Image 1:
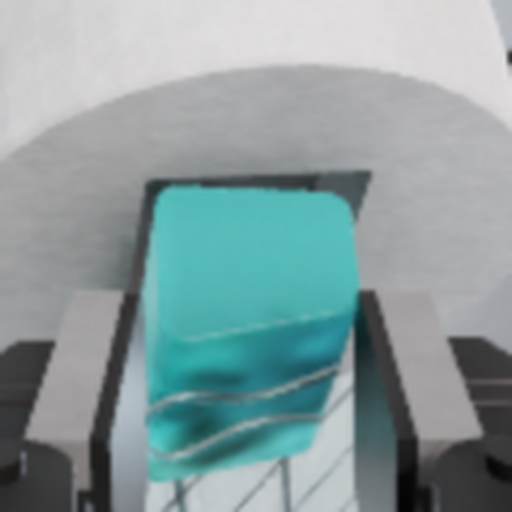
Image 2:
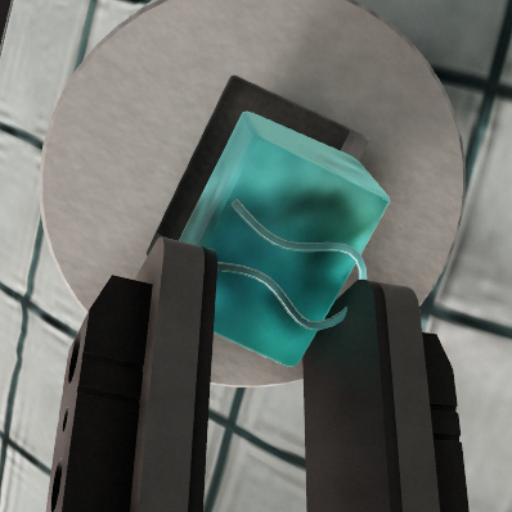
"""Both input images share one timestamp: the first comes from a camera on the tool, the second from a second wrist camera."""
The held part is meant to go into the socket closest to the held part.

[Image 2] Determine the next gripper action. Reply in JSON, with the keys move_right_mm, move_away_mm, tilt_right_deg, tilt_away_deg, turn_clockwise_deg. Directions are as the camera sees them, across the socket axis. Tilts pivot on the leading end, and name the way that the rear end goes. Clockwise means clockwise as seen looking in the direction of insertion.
{"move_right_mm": 0.2, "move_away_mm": -1.8, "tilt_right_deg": -3, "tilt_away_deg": -6, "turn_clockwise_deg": 0}
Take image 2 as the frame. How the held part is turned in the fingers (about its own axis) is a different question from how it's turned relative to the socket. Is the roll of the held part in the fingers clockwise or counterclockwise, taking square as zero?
clockwise
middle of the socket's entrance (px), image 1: [239, 260]
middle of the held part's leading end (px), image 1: [235, 267]
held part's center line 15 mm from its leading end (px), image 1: [242, 385]
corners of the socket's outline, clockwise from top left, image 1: [145, 180], [374, 170], [318, 328], [120, 340]
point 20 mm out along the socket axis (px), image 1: [268, 422]
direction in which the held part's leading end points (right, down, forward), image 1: [-0.04, -0.80, 0.60]
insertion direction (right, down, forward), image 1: [-0.13, -0.83, 0.54]
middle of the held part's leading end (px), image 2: [259, 212]
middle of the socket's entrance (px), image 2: [257, 198]
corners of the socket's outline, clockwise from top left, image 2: [231, 73], [370, 138], [280, 311], [144, 255]
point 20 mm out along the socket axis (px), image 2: [269, 241]
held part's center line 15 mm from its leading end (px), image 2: [276, 254]
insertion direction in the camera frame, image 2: [-0.10, -0.13, 0.99]
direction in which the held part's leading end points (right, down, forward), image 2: [-0.17, -0.21, 0.96]
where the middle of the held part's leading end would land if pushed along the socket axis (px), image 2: [258, 209]
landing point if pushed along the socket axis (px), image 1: [232, 253]
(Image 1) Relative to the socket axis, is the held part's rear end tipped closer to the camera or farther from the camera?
closer
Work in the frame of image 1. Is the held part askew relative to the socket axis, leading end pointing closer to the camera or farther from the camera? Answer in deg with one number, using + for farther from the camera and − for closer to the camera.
+4
